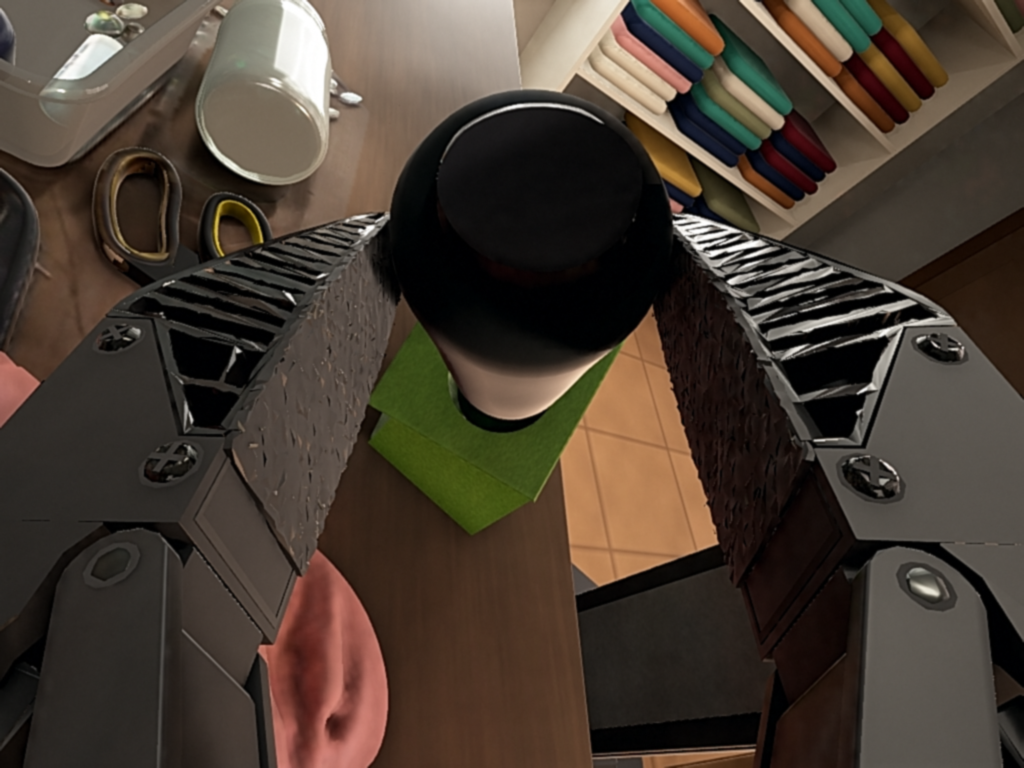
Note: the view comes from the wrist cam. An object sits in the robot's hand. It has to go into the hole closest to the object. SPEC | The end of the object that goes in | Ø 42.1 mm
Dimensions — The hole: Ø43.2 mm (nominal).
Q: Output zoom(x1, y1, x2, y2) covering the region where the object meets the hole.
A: zoom(380, 110, 700, 430)
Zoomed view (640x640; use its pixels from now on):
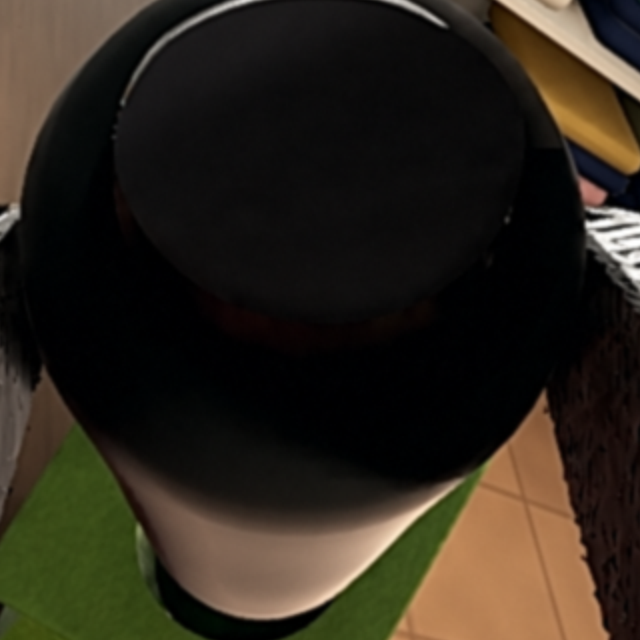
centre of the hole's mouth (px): [245, 536]
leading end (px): [259, 524]
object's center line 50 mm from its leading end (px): [270, 452]
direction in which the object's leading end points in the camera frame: [-0.04, 0.19, 0.98]
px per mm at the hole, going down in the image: 5.0
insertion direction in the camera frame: [0.02, 0.18, 0.98]

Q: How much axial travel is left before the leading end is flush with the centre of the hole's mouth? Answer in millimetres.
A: Can't tell exactly from nearly end-on: probably 0 to 21 mm. A look from the side would settle it.
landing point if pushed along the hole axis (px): [260, 531]
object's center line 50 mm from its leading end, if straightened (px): [249, 455]

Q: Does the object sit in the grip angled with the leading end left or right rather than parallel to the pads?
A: left

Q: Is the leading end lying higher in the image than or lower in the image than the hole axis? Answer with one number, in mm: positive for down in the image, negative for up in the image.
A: -0.9

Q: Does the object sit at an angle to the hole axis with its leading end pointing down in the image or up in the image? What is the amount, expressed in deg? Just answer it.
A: down, 0.6 degrees

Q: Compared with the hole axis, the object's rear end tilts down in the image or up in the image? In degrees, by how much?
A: up, 0.6 degrees

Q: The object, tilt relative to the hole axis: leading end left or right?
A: left

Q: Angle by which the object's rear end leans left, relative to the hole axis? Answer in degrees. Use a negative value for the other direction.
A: -3.4
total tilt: 3.5 degrees
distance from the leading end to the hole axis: 3.2 mm
